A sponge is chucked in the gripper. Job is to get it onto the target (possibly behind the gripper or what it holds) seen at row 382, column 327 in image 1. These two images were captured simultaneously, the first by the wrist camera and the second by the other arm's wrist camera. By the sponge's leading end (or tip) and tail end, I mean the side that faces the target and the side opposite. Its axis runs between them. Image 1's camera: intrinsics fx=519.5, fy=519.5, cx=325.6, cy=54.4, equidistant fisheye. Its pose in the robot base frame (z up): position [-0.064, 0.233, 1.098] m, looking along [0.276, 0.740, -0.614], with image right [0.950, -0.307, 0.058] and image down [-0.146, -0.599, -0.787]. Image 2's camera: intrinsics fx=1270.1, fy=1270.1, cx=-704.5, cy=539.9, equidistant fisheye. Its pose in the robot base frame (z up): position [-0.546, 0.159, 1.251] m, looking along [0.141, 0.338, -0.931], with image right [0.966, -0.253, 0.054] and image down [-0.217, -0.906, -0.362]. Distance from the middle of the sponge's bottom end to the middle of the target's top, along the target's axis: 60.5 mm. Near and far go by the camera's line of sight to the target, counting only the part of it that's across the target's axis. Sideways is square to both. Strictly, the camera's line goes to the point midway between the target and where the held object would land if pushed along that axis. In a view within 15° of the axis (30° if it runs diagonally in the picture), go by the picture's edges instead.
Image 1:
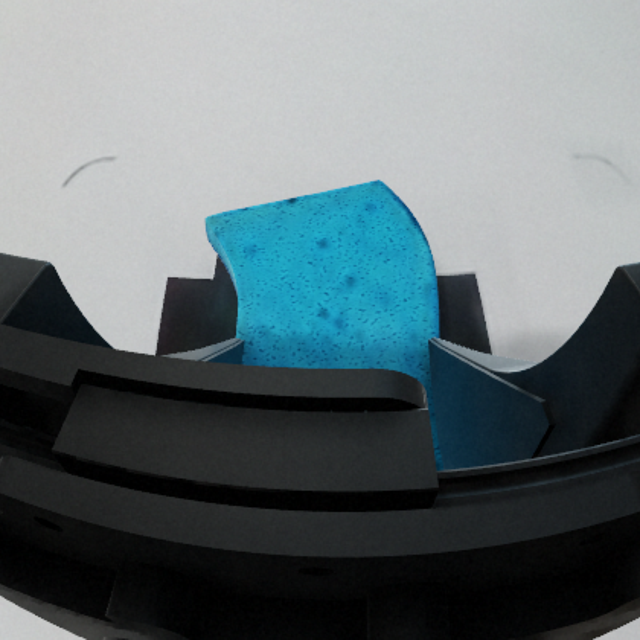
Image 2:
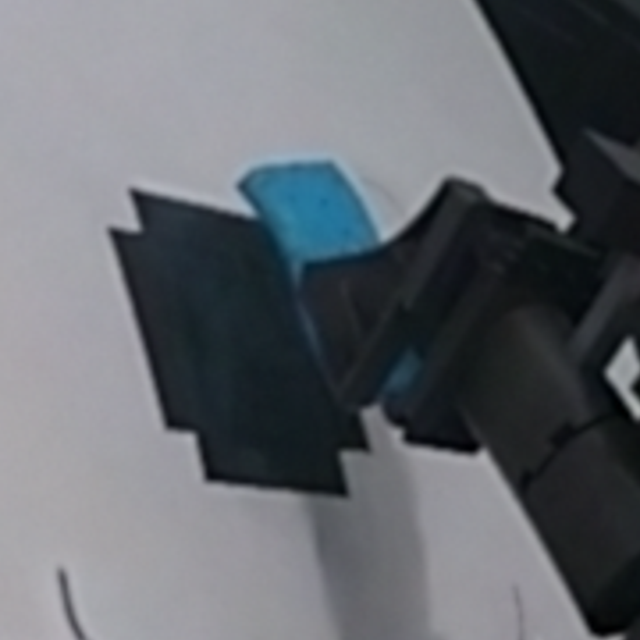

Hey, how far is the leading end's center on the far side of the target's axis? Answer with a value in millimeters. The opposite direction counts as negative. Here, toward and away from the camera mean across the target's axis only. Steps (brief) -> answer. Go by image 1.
Image 1: leading end at (333, 357), target at (327, 382)
Image 2: leading end at (330, 289), target at (248, 339)
Let g be the gap along the axis, d the offset away from image 1's camera, and s the offset to the right in image 1
s ≈ -0.1 mm
In image 1 it looks 8.8 mm out along the axis: 0.28 g + 0.96 d = 8.8
In image 2 it looks 45.7 mm out along the axis: 0.81 g + 0.41 d + 0.42 s = 45.7
Solving: g = 60.8 mm, d = -8.6 mm
So: -8.6
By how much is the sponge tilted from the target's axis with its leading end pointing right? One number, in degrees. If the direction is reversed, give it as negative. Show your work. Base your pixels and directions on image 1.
Leading end at (333, 357)
10 mm back along its center line: (335, 347)
If it were straight, that would be at (335, 347)
The difference has a component of 0.2 px right
At about 3.28 px/mm, that's 0.2 / 3.28 = 0.1 mm
Its tail end leans asin(0.1 / 10) = 1° that way, so its leading end points left
So: -1
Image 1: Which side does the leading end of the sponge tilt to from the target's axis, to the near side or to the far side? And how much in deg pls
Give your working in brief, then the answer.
If it were straight, the sponge would be seen about 19° from end-on
It's seen about 19° from end-on
Its tail end leans 19 - 19 = 0°
So: 0°
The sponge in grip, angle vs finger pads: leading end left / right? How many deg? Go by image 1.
Left, 5°
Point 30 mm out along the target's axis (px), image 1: (332, 362)
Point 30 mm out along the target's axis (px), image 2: (286, 308)
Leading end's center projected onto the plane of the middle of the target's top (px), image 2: (250, 354)
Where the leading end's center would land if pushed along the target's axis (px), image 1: (323, 400)
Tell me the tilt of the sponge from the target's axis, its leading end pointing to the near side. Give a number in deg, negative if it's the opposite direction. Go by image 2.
0
